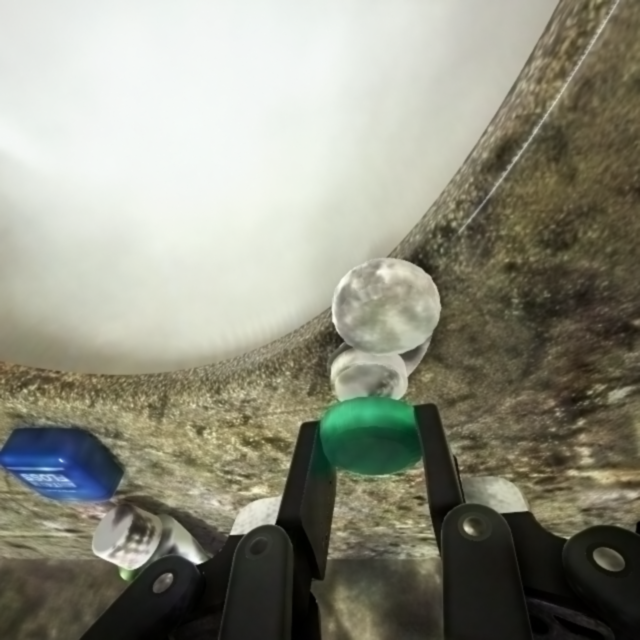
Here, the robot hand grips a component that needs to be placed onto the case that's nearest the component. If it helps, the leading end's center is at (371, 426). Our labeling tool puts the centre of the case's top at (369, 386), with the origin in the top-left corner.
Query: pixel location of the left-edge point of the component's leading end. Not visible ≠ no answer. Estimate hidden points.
(320, 427)

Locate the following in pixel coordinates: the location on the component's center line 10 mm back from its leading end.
(372, 456)

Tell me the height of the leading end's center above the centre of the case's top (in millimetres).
18.0

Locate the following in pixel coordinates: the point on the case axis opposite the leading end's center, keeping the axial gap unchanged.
(372, 432)

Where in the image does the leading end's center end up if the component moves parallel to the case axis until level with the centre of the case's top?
(368, 380)

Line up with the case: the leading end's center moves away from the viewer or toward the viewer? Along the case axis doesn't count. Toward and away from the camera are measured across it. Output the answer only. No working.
Away
